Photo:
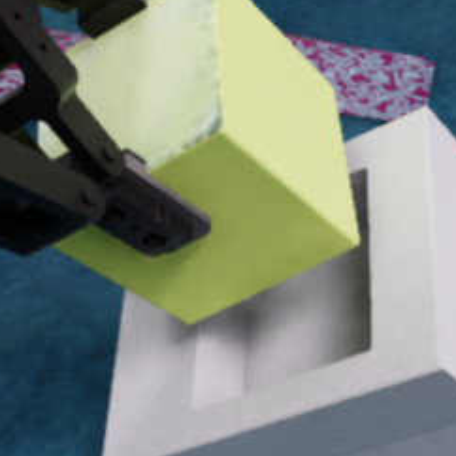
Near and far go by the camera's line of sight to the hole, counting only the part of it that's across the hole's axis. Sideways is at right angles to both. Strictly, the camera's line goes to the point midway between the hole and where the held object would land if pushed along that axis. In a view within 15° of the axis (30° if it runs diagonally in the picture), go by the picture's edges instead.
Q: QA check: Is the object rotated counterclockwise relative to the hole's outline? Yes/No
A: Yes
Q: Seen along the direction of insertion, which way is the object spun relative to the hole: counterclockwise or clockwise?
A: It's spun counterclockwise.
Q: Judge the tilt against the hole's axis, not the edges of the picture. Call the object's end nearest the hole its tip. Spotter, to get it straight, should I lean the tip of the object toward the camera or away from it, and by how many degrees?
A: Toward the camera, 3.4°
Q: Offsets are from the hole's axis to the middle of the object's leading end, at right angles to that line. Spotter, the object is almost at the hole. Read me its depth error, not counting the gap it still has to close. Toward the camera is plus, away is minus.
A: -24 mm
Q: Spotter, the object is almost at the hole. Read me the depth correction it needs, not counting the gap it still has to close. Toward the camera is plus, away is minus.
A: +24 mm
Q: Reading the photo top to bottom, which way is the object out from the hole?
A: Toward the top
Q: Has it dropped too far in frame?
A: No
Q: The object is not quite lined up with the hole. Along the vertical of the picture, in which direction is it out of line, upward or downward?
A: Upward
